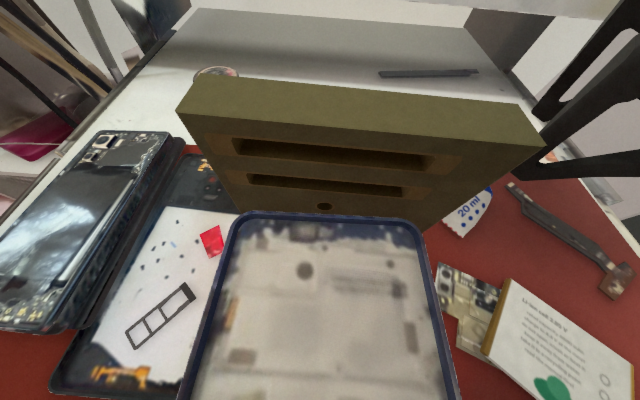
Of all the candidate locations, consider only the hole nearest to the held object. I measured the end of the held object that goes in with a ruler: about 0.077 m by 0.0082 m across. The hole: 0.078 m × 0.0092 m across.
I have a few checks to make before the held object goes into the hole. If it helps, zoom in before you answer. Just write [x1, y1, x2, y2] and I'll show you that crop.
[130, 70, 460, 400]
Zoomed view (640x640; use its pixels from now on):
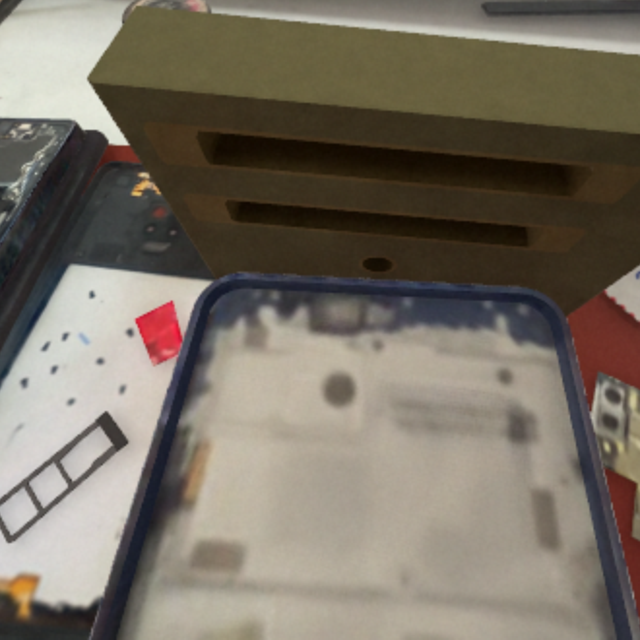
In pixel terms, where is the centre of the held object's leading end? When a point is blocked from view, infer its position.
[381, 284]
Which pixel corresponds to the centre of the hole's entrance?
[384, 224]
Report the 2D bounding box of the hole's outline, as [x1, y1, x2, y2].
[223, 199, 547, 247]
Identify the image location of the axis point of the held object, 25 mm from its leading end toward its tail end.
[377, 404]
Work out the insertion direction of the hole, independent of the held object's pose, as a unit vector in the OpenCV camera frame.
[0.07, -0.86, 0.50]
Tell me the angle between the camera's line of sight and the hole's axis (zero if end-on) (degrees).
55.5
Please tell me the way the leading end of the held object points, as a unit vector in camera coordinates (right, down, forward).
[0.05, -0.85, 0.53]
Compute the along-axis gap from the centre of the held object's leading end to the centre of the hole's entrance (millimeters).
17.7
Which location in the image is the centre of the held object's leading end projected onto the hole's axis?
[381, 289]
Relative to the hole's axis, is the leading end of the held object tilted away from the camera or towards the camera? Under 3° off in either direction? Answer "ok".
ok
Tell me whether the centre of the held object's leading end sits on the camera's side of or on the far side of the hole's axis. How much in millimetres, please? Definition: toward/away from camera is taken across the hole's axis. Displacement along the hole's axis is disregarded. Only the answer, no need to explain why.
2.3 mm to the camera's side
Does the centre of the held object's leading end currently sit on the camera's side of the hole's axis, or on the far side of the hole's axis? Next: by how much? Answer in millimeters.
2.3 mm to the camera's side
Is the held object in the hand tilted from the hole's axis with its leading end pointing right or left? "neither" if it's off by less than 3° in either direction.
neither
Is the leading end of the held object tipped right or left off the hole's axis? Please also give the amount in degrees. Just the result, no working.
0.9° left
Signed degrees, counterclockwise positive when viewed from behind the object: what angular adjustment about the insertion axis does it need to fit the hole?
-2.5
